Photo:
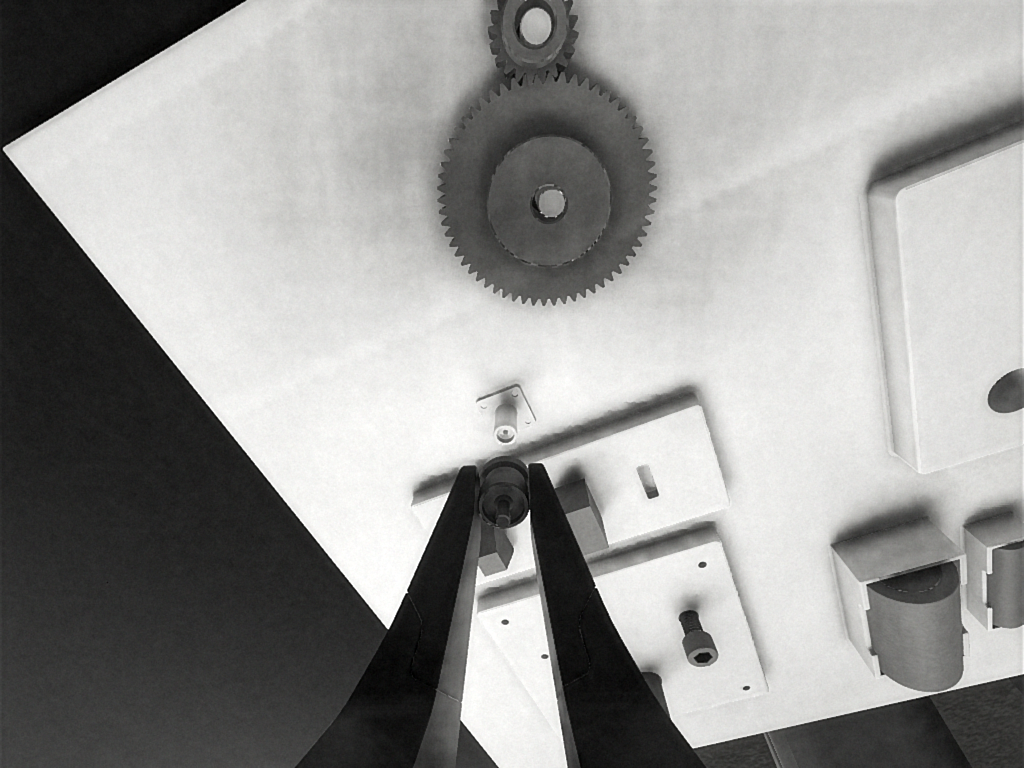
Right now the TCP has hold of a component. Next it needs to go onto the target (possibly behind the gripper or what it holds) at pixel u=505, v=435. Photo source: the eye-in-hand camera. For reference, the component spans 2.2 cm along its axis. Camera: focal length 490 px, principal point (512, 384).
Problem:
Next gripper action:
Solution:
Tilt the component's back end 9 degrees further from the camera, pivoting on its leading end. Move the component 3.9 mm further from the camera. Then guide it straight on.
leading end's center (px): (505, 478)
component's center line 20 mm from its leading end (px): (502, 517)
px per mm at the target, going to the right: 2.9
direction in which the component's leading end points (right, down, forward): [0.02, -0.29, 0.96]
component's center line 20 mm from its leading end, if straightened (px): (504, 528)
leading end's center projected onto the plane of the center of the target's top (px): (506, 425)
